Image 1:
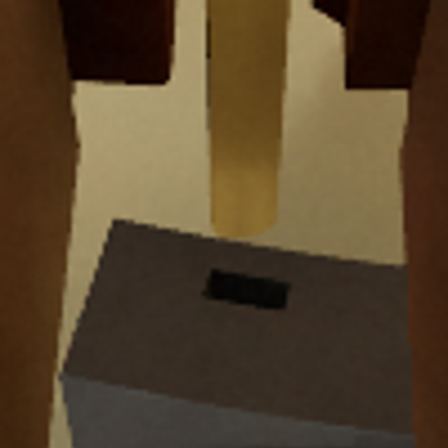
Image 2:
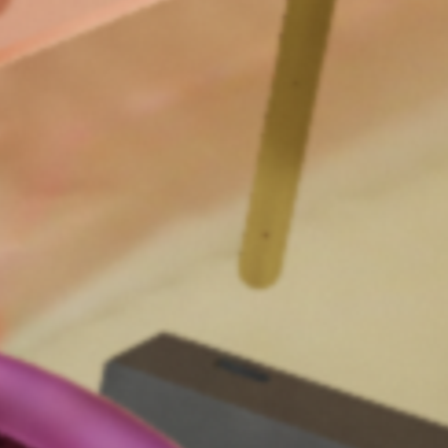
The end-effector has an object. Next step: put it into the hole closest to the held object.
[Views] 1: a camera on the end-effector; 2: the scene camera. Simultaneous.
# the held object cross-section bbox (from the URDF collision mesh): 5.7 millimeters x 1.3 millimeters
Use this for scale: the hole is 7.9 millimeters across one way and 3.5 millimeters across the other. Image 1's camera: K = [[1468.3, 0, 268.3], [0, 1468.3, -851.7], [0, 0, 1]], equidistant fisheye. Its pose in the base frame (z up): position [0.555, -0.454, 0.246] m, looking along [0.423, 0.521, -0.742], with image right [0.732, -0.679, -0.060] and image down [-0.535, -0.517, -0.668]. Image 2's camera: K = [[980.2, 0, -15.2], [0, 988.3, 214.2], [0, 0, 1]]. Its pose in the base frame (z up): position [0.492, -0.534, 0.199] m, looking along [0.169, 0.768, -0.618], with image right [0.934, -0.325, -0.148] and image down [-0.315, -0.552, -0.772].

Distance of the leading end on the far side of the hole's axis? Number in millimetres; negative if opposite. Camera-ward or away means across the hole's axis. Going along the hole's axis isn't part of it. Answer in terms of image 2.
0.2

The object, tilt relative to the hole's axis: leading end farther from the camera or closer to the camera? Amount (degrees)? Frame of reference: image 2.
farther, 7.5°

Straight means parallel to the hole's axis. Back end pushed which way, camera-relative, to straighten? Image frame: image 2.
Away from the camera.

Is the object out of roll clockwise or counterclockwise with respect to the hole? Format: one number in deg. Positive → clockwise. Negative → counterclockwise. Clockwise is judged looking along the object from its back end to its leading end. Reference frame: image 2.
-21.2

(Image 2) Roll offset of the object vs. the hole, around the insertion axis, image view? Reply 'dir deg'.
ccw 21.2

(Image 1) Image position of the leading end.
(243, 231)

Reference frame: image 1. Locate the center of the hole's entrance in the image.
(246, 290)

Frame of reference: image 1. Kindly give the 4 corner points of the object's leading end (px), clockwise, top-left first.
(215, 228), (268, 221), (271, 233), (217, 240)

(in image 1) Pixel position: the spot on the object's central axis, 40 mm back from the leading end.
(247, 23)

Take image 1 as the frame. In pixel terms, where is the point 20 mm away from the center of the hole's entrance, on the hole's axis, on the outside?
(250, 191)

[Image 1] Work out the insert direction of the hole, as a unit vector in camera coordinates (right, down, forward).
[-0.03, 0.95, 0.30]

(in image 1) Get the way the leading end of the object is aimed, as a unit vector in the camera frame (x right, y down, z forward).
[-0.02, 0.91, 0.42]

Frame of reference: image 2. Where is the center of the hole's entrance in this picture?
(241, 370)

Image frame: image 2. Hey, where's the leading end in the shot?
(255, 287)

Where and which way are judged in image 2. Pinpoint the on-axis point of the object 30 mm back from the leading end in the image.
(297, 73)

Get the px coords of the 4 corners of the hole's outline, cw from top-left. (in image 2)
(211, 364), (219, 358), (272, 376), (264, 383)

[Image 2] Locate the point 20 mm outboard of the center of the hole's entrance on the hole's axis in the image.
(271, 234)

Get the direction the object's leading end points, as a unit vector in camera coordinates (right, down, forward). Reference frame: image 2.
[-0.09, 0.94, 0.33]

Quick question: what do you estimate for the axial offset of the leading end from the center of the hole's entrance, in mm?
12.2 mm

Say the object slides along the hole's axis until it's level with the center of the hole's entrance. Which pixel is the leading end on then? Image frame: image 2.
(238, 369)

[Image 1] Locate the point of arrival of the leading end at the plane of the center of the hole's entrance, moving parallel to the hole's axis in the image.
(241, 288)

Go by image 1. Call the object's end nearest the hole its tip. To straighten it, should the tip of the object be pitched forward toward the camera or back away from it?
The tip should be pitched forward toward the camera.

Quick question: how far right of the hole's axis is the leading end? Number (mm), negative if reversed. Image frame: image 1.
-0.6
